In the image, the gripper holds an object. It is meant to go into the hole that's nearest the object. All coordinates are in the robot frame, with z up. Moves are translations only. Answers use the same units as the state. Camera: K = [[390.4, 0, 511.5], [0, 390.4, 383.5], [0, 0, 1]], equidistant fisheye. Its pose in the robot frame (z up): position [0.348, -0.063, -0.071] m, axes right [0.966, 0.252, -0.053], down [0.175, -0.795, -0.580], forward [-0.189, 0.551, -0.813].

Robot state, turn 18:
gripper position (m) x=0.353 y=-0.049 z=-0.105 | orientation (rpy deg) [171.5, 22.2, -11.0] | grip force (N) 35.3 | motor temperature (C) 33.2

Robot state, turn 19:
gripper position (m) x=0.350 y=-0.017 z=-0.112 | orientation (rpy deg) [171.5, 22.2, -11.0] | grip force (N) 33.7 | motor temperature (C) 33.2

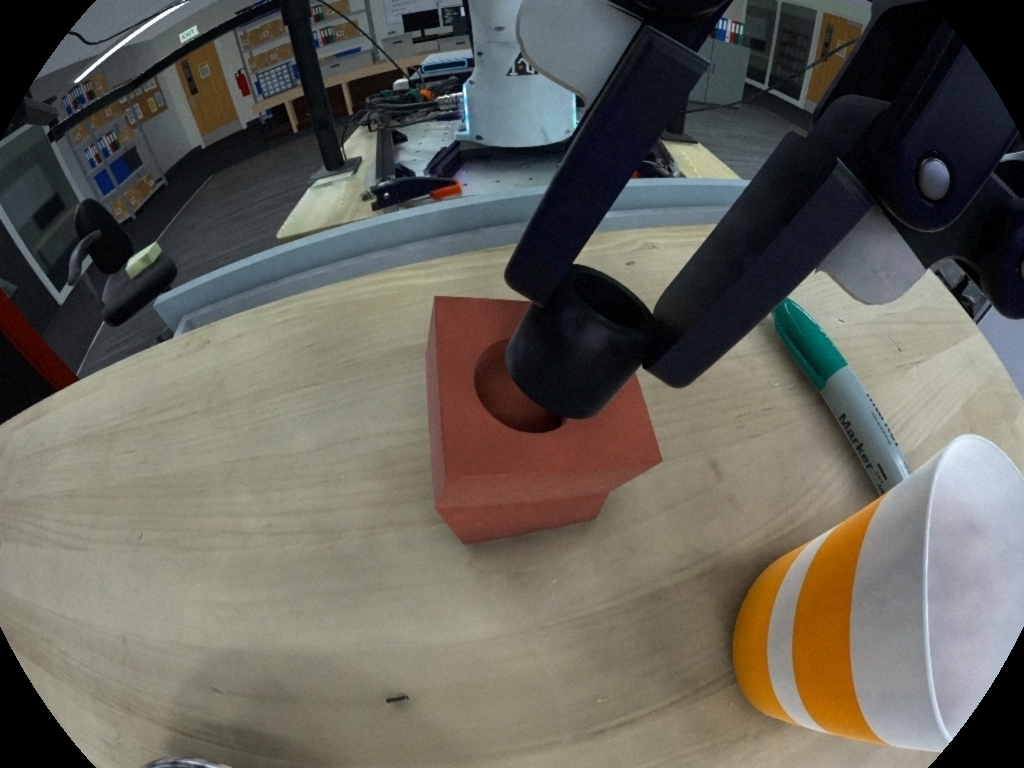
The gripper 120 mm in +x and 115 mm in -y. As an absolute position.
x=0.470 y=-0.132 z=-0.112
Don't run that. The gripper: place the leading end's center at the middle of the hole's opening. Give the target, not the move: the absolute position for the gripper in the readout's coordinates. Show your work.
Now at x=0.350 y=-0.017 z=-0.112
Move by x=-0.007 y=0.005 z=-0.012
x: 0.350 - 0.007 = 0.343
y: -0.017 + 0.005 = -0.012
z: -0.112 - 0.012 = -0.124
Final answer: x=0.343 y=-0.012 z=-0.124
